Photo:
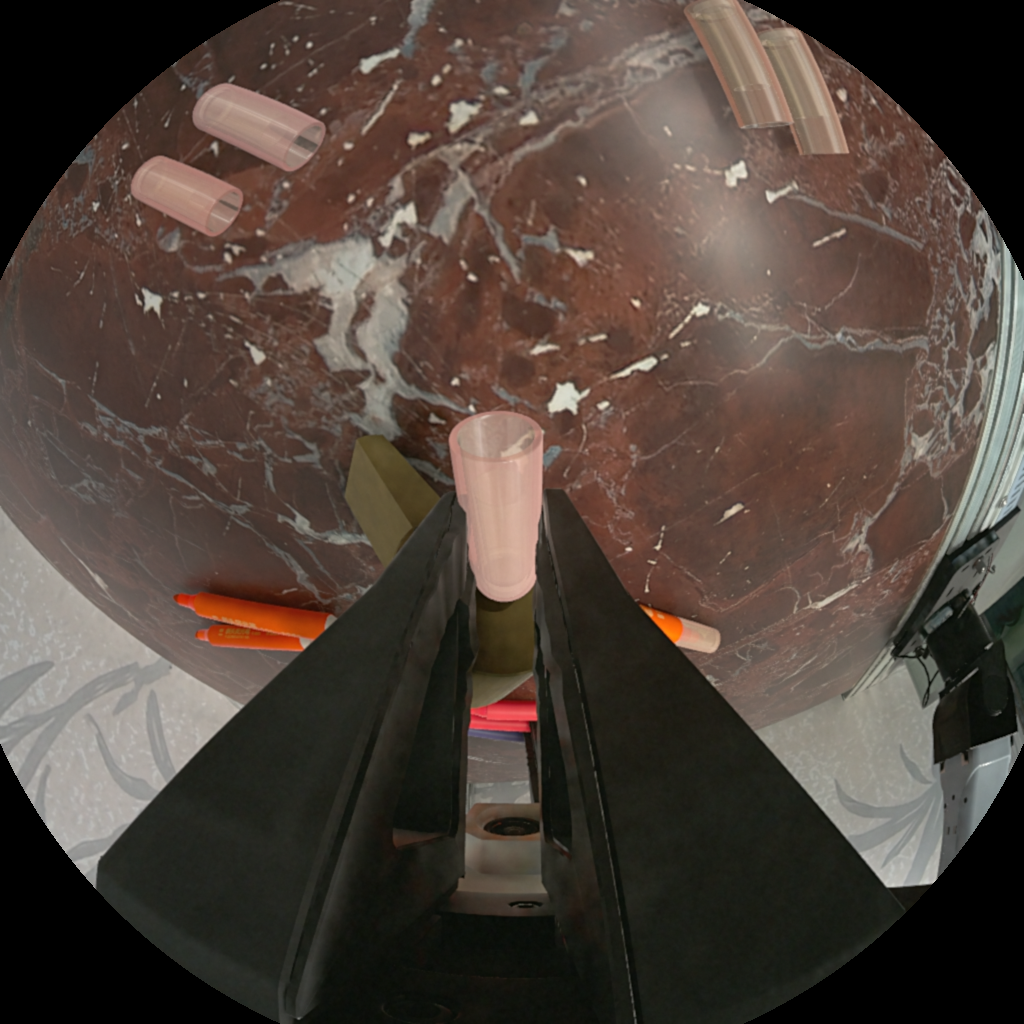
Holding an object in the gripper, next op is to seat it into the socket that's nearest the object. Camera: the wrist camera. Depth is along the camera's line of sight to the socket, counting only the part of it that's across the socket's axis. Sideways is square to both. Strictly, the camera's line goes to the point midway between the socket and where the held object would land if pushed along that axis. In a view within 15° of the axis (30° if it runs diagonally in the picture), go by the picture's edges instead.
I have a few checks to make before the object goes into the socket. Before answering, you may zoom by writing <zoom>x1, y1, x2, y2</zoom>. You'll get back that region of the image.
<zoom>420, 370, 760, 710</zoom>
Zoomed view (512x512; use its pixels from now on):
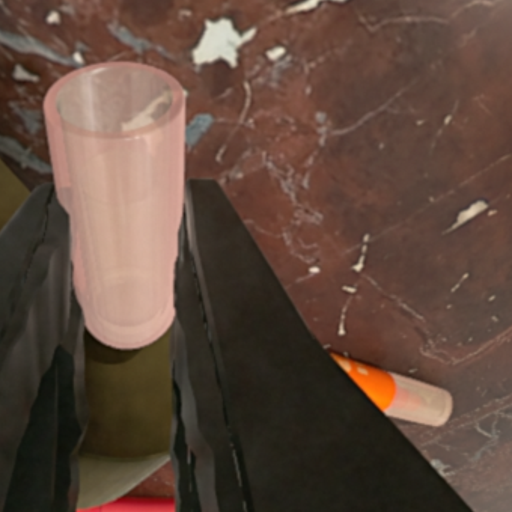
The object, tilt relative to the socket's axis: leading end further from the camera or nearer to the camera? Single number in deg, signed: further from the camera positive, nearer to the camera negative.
+15
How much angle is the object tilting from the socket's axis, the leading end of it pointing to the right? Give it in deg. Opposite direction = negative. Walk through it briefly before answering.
Leading end at (128, 306)
30 mm back along its center line: (116, 141)
If it were straight, that would be at (237, 154)
The difference has a component of 104.1 px to the left
At about 9.12 px/mm, that's 104.1 / 9.12 = 11.4 mm
Its back end leans asin(11.4 / 30) = 22° that way, so its leading end points to the right
Final answer: +22
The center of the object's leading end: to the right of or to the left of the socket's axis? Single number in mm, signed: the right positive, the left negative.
+1.8
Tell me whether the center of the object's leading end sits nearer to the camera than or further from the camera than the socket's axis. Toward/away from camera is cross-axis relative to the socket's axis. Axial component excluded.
nearer
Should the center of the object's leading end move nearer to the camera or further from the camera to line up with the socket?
further
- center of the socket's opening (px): (102, 322)
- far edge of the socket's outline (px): (122, 294)
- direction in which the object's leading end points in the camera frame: [0.03, 0.70, 0.71]
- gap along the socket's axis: 9.5 mm
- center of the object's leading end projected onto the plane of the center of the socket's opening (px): (103, 340)
